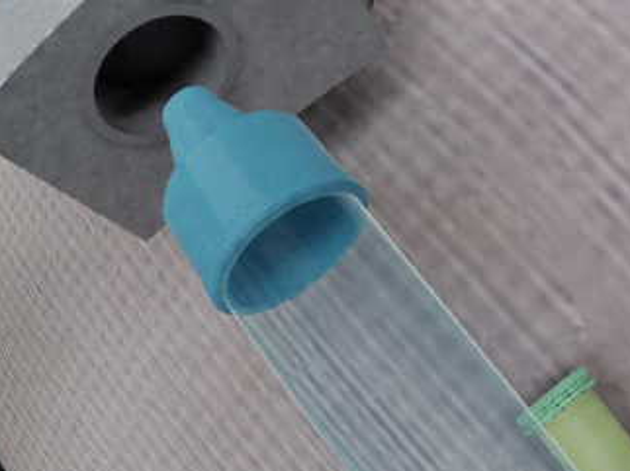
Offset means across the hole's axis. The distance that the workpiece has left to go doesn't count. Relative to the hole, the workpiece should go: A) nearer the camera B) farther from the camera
B
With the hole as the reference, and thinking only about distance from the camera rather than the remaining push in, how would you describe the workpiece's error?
Closer to the camera than the target
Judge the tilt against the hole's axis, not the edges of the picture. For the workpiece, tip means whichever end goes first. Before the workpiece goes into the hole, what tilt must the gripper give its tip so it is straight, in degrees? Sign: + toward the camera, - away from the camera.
-8°
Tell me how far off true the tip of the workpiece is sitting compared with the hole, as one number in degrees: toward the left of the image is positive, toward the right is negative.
6°
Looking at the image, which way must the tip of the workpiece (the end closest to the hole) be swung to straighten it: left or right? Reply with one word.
right
